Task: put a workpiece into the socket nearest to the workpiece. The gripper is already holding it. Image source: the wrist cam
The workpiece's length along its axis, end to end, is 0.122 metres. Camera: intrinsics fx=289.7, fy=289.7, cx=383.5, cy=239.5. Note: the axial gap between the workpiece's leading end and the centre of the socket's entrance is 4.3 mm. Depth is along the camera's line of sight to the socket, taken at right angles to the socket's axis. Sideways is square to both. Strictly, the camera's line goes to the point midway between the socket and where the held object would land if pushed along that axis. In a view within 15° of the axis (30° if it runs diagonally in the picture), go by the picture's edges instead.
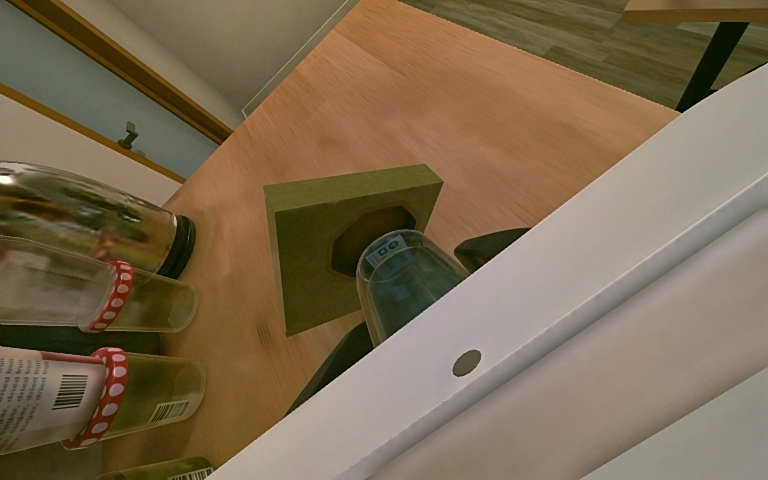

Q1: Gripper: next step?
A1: Tilt the workpiece's rear end 5 degrees further from the camera, pivoting on its leading end. Move the workpiece 3.1 mm to the left and 15.9 mm nearer to the camera. Then guide it straight in.
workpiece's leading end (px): [390, 257]
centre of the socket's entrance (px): [375, 244]
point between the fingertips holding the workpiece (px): [416, 294]
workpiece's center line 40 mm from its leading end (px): [422, 305]
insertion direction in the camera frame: [-0.48, -0.68, 0.56]
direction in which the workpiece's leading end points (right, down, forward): [-0.44, -0.64, 0.62]
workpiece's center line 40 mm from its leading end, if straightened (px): [424, 306]
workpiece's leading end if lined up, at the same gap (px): [378, 249]
